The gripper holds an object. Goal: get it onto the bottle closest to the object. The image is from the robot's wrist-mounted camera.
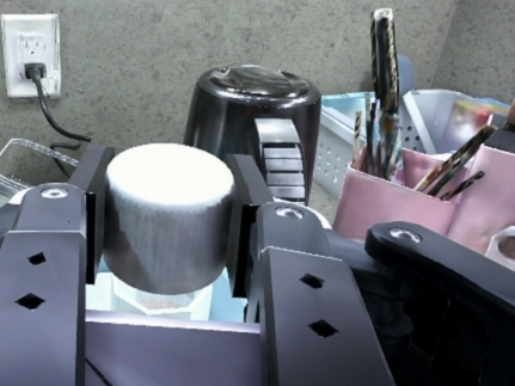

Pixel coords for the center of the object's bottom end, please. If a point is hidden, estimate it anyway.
(164, 250)
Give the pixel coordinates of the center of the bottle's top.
(161, 275)
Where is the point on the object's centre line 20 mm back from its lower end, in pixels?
(169, 184)
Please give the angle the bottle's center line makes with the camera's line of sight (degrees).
48°
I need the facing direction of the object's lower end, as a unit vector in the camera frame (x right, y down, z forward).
[-0.06, 0.91, 0.42]
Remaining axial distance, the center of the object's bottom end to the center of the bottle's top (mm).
6.0 mm
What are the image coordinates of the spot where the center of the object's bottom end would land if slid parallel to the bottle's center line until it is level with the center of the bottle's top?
(162, 268)
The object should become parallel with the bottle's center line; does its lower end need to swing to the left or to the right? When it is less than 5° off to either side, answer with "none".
none
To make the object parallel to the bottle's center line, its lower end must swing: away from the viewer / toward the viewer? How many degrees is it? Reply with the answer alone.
0°
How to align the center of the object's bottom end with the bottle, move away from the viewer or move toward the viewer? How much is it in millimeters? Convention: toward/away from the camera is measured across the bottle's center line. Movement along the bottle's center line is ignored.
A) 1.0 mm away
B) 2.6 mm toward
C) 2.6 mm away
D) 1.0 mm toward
B
